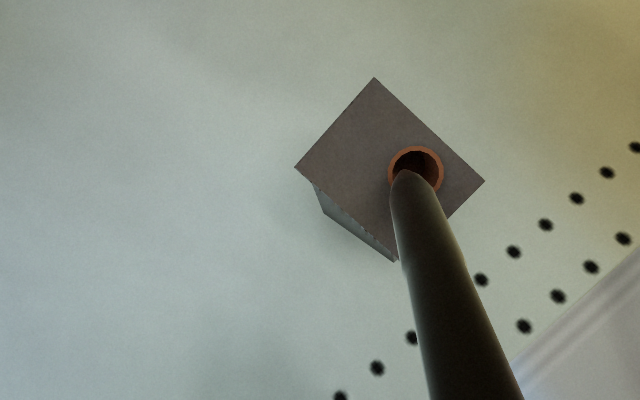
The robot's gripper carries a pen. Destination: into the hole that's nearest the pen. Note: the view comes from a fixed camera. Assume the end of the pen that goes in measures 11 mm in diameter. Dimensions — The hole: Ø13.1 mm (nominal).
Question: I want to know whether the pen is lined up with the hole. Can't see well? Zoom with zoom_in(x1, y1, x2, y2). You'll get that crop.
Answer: zoom_in(350, 140, 470, 260)
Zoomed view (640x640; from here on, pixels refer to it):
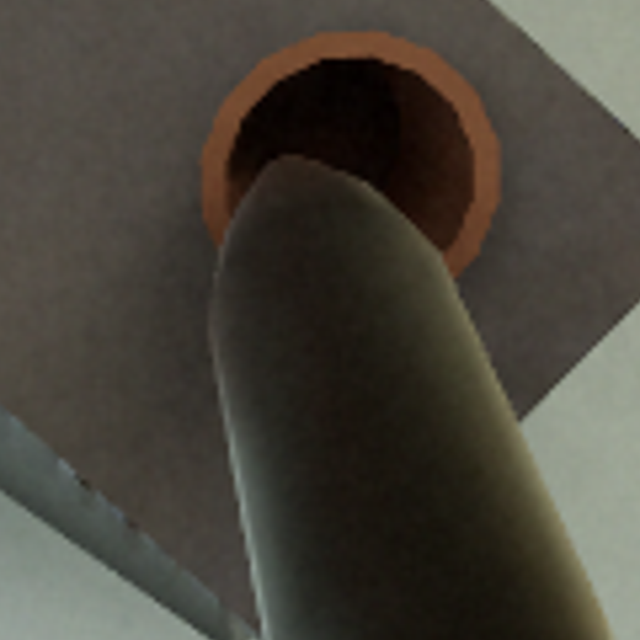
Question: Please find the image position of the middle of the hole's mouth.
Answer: (349, 180)
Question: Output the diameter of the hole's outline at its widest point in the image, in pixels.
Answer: 253
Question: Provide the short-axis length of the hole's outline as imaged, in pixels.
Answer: 238
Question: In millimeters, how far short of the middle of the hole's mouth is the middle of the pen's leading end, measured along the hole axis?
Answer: Unclear when looking along the axis: about 0 to 9 mm. A look from the side would help.
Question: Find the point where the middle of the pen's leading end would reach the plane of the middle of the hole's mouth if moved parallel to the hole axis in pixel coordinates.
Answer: (282, 176)
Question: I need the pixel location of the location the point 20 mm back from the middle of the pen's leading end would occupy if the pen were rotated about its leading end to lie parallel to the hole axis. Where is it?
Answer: (352, 244)
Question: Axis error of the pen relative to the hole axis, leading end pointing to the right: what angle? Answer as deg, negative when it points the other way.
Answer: 0.9
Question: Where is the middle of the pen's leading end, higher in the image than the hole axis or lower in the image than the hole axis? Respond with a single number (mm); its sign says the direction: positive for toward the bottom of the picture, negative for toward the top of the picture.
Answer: -0.2
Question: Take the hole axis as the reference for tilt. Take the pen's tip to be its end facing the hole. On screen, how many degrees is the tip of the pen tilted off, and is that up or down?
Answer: 12.1°, up
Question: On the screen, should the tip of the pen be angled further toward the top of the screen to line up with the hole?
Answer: No
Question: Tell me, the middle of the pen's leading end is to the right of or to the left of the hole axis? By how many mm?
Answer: 3.6 mm left
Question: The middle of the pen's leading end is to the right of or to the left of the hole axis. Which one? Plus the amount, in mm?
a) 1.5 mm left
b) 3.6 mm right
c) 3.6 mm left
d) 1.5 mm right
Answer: c
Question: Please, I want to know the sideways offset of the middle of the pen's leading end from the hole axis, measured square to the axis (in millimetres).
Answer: 3.6
